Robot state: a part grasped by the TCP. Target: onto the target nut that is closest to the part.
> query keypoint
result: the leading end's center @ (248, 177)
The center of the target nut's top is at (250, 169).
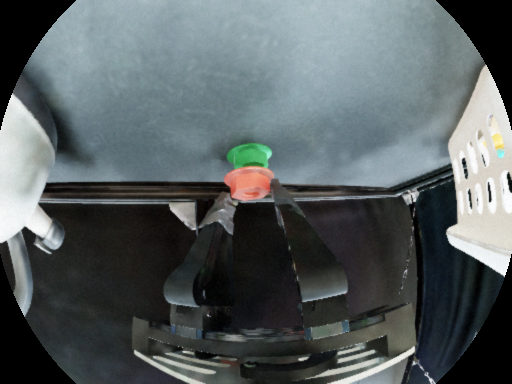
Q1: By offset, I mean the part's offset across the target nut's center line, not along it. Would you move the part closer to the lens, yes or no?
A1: No
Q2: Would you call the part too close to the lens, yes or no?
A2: Yes
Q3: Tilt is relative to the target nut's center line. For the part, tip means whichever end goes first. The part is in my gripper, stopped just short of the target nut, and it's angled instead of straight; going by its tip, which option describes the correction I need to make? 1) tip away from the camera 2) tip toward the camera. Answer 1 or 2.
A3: 2
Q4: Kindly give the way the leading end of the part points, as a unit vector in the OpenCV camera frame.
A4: [-0.11, -0.94, 0.33]
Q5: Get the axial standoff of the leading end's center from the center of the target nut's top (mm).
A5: 8.3 mm
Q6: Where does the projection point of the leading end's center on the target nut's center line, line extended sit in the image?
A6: (252, 180)
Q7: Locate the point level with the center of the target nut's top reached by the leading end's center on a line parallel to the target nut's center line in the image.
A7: (247, 166)
